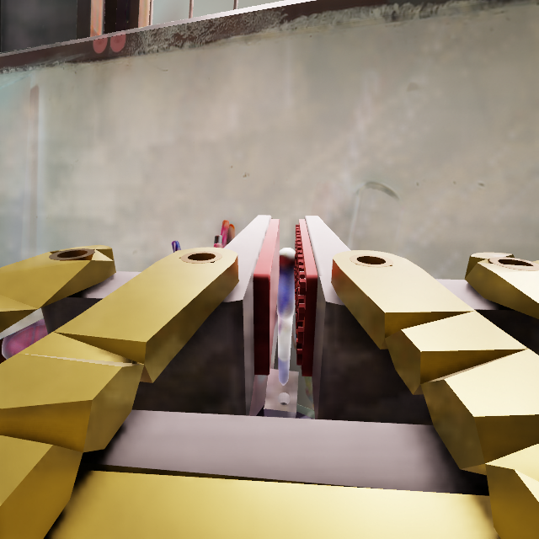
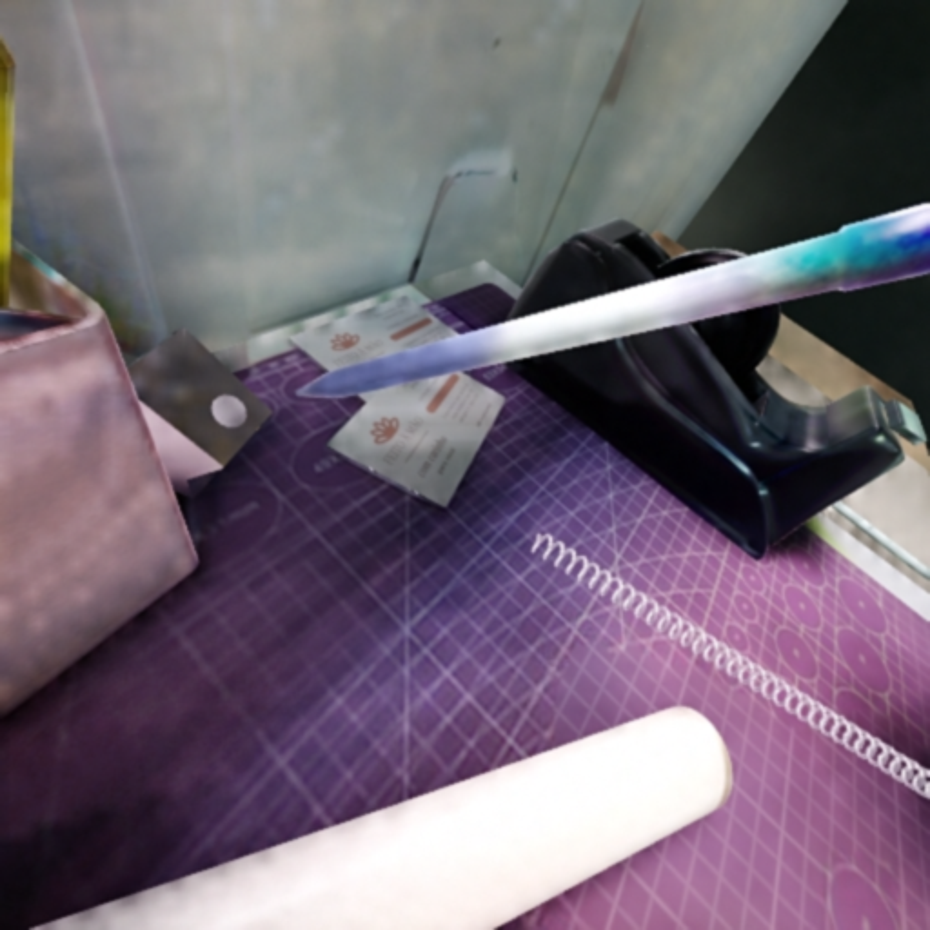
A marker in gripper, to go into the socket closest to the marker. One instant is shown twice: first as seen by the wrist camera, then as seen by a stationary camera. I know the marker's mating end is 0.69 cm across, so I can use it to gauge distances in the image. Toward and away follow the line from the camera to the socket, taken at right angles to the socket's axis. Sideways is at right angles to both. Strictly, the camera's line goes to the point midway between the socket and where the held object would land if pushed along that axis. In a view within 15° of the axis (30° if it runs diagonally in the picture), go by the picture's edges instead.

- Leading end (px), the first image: [283, 384]
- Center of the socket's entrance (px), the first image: [284, 398]
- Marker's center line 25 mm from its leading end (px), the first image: [283, 373]
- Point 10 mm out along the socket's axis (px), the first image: [284, 394]
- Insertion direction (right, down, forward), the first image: [0.00, 0.68, 0.73]
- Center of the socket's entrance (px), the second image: [229, 411]
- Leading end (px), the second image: [298, 393]
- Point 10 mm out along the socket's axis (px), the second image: [245, 403]
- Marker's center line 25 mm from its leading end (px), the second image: [366, 376]
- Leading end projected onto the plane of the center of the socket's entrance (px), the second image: [234, 421]
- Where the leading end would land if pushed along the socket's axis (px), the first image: [281, 402]
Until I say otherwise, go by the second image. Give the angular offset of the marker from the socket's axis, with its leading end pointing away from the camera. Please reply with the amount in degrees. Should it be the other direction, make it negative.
-1.3
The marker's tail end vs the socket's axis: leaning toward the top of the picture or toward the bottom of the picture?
Down
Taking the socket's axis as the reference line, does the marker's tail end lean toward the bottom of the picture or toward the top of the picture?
Down
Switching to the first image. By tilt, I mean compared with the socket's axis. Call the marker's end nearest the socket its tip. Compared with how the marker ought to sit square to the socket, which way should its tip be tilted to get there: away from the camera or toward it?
Toward it
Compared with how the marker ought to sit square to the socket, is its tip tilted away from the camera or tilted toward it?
Away from the camera
